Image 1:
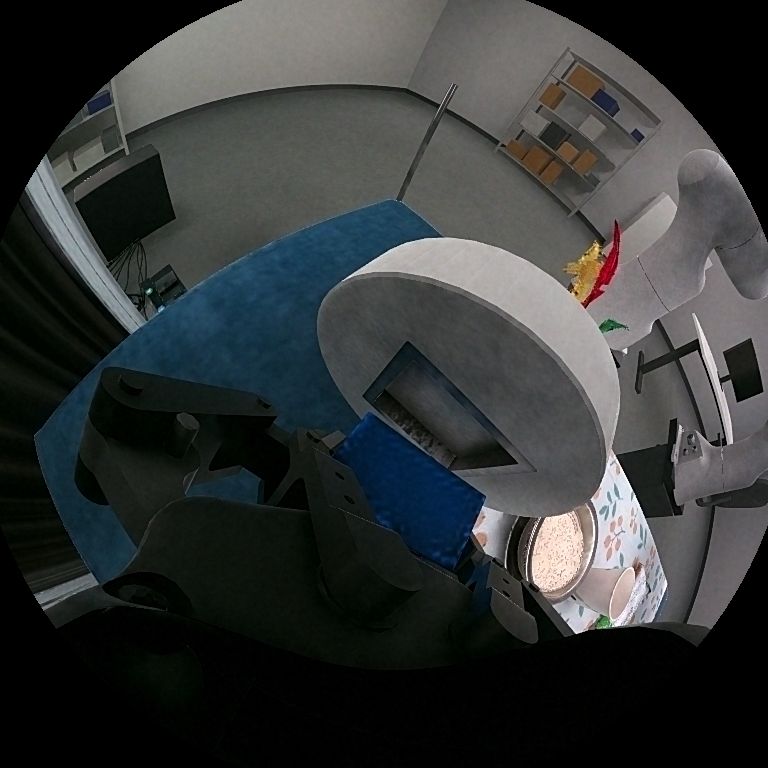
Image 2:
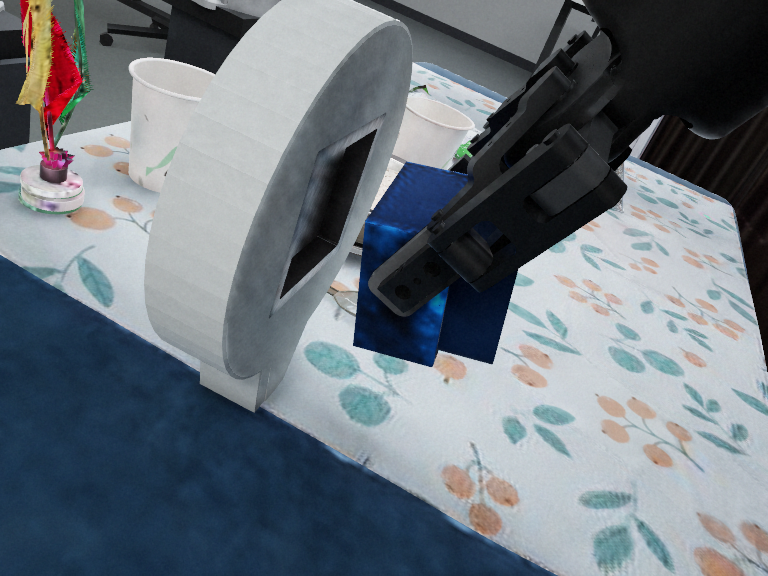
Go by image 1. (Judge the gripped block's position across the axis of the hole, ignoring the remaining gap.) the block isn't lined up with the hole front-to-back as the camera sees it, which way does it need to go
forward, toward the camera

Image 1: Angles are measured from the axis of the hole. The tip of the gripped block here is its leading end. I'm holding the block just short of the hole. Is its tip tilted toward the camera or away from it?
Away from the camera.

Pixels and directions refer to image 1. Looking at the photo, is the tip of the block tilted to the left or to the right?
To the left.

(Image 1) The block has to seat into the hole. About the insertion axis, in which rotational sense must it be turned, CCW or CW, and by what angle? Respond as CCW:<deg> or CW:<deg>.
CW:6

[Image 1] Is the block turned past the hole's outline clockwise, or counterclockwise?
counterclockwise
